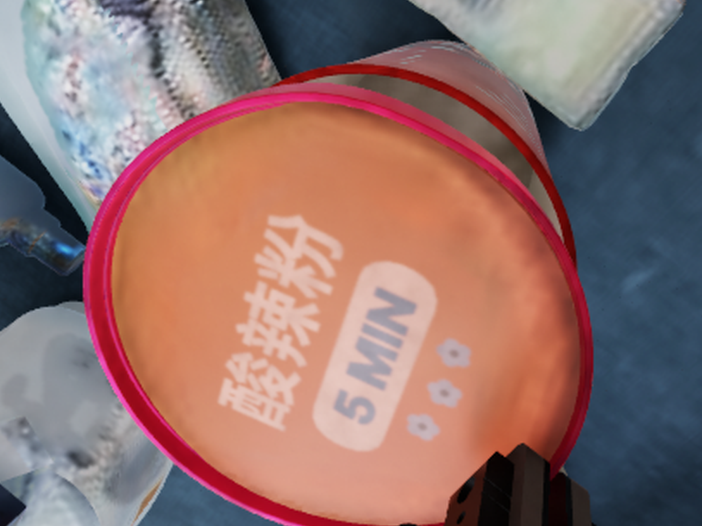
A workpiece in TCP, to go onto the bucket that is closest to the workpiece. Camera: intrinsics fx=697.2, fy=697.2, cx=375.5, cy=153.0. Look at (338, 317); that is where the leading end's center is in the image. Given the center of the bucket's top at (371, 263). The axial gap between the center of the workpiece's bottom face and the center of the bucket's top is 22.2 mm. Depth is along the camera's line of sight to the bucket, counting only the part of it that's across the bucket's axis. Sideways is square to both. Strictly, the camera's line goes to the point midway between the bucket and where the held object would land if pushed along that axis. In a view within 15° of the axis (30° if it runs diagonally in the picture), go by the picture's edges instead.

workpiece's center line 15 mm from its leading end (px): (319, 350)
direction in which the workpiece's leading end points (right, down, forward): [0.23, -0.30, 0.93]
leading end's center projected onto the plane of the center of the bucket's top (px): (361, 275)
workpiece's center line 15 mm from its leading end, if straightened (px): (318, 352)
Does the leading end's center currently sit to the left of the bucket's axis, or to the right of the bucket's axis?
left
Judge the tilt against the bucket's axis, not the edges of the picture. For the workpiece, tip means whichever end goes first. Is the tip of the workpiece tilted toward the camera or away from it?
away
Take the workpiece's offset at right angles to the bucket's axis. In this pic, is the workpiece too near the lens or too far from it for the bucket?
Too far
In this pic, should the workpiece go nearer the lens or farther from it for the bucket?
Nearer
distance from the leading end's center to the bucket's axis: 5 mm
